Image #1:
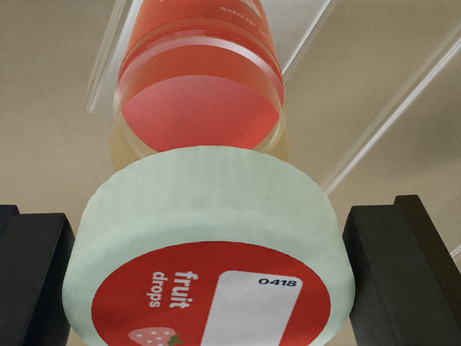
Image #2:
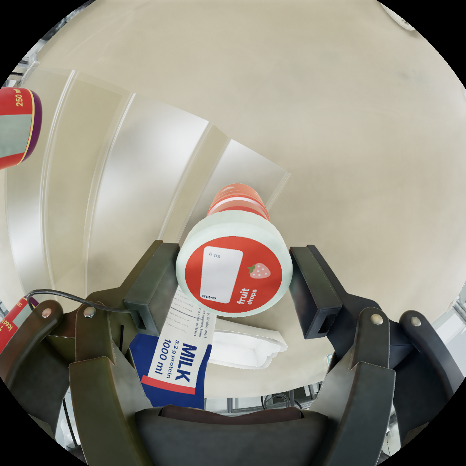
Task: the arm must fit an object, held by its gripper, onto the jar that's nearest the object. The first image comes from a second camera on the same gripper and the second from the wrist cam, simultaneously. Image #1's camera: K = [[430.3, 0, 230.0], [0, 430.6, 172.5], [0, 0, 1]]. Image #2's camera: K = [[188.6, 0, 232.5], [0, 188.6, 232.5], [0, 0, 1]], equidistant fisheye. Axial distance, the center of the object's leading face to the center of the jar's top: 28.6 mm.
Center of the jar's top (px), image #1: [200, 155]
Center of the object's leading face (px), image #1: [210, 245]
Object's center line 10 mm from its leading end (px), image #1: [210, 283]
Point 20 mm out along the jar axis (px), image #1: [198, 209]
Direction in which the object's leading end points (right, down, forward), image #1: [-0.04, -0.64, 0.76]
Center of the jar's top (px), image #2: [238, 240]
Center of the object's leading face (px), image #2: [234, 259]
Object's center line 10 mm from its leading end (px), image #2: [234, 270]
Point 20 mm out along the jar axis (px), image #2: [239, 255]
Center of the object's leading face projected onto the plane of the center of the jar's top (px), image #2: [234, 236]
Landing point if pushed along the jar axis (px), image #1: [211, 163]

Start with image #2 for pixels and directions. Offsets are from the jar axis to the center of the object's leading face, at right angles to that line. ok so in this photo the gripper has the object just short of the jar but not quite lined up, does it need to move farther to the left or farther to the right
farther to the right

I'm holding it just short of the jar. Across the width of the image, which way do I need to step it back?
To the right.

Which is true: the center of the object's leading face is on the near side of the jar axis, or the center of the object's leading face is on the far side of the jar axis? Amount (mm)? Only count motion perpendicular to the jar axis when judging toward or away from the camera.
Near side, 3 mm

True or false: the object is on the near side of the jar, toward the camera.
True
